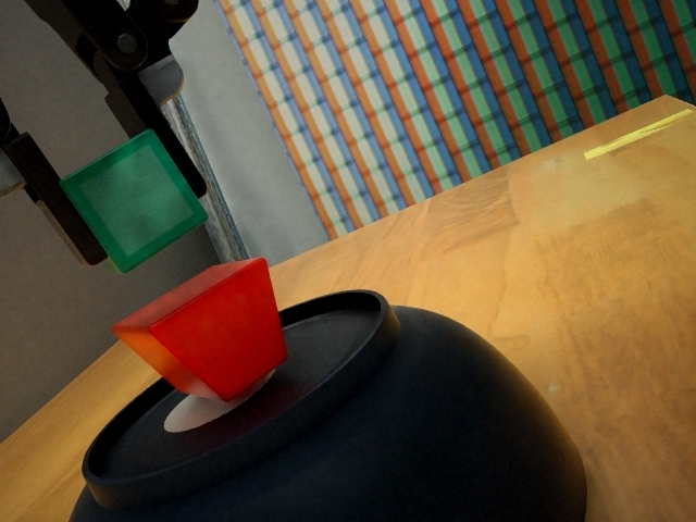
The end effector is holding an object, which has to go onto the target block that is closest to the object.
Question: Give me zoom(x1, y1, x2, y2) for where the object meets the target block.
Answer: zoom(0, 80, 330, 410)
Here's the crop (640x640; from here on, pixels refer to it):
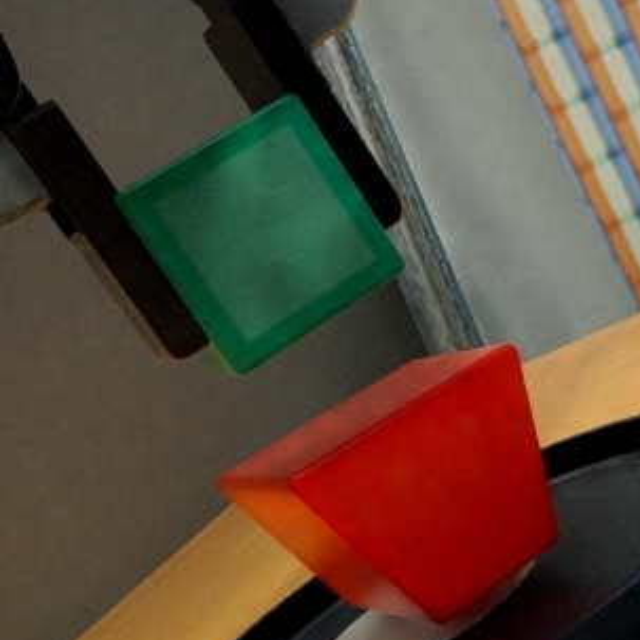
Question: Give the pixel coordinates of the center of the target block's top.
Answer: (359, 411)
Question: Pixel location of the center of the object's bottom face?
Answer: (309, 323)
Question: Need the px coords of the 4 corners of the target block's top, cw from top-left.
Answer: (211, 479), (415, 357), (515, 338), (287, 480)
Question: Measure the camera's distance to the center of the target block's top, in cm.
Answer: 21.8 cm
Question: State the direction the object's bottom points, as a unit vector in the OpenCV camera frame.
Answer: [0.50, 0.83, 0.25]
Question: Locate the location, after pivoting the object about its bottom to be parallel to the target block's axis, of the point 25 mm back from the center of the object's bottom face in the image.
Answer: (223, 172)
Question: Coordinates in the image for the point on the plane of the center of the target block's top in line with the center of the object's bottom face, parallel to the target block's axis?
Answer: (360, 414)
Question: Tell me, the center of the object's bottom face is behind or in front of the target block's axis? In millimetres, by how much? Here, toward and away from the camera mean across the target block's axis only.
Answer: Can't tell exactly from this view: somewhere between 7.0 mm in front and 3.0 mm behind. I'd look again from closer, or from another side.
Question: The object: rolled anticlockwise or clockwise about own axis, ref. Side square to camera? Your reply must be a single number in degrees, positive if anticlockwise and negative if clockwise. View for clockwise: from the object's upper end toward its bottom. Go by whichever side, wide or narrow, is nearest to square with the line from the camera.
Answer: +10
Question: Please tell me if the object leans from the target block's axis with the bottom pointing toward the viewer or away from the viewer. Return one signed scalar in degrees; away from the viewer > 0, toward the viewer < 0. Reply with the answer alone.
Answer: +1
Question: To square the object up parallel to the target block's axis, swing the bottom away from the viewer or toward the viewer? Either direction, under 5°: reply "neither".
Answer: neither
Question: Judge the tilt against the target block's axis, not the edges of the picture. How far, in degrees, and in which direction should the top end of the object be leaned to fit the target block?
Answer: 5° to the right
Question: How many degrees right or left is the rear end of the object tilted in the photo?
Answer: 5° left.
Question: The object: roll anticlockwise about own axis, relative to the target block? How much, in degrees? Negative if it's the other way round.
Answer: -9
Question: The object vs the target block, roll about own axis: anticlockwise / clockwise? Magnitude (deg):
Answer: Clockwise, 9°
